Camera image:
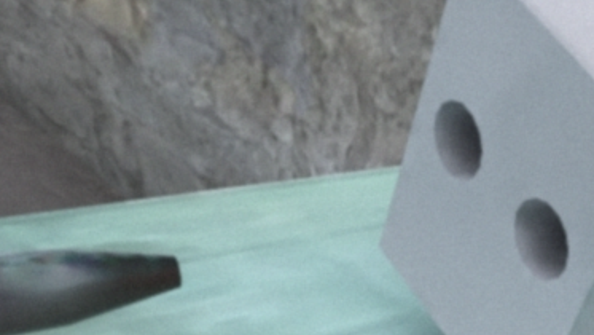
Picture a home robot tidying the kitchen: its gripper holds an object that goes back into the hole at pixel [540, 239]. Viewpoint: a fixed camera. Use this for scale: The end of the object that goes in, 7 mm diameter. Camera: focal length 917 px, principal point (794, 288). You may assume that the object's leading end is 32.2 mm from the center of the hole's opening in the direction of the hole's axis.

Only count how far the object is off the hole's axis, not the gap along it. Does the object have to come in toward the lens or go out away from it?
in

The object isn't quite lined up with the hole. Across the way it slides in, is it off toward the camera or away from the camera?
away

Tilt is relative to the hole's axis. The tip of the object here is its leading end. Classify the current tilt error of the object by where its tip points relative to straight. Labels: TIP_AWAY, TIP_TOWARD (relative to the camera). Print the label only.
TIP_TOWARD
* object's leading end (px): (176, 271)
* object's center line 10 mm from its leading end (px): (29, 291)
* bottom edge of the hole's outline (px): (551, 281)
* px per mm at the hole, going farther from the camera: 5.5
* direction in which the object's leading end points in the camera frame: [0.69, -0.17, 0.71]
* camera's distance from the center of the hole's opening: 10.4 cm
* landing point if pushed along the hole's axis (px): (492, 207)
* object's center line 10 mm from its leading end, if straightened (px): (34, 300)
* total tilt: 7°
